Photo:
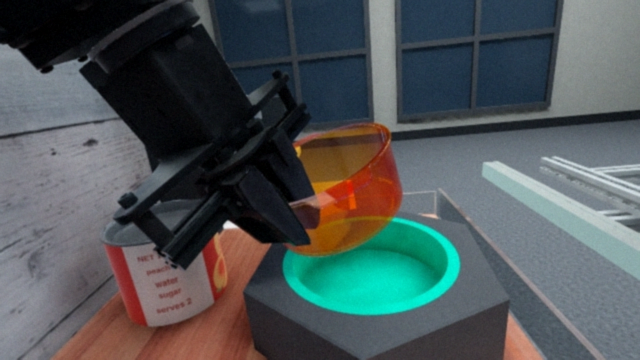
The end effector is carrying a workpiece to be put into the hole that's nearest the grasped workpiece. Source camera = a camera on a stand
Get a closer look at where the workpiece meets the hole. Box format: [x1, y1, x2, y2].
[200, 20, 540, 360]
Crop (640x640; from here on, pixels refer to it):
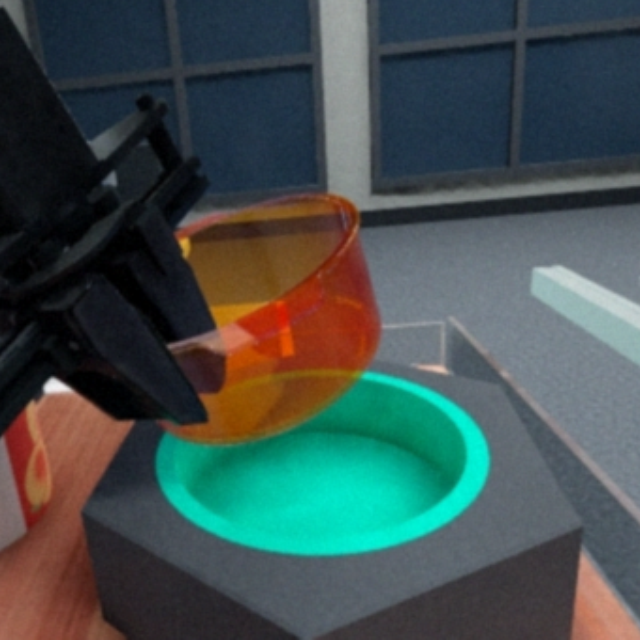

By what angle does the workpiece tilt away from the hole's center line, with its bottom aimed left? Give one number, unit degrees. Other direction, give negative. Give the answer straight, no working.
-17.5

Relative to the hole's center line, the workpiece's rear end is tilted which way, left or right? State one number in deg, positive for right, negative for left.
-17.5

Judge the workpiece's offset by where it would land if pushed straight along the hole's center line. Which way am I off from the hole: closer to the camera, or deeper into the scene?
Deeper into the scene.

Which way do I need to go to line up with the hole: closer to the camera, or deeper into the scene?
Closer to the camera.

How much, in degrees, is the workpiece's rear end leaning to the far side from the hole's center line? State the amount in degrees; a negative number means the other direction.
-9.1

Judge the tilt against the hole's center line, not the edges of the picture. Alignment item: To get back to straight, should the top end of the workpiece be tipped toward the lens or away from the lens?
The top end should be tipped 9.1° away from the lens.
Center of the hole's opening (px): [315, 438]
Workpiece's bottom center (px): [266, 363]
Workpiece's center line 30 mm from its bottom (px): [229, 287]
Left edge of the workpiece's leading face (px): [162, 398]
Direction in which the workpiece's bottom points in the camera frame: [0.40, 0.82, 0.41]
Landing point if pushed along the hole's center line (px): [269, 401]
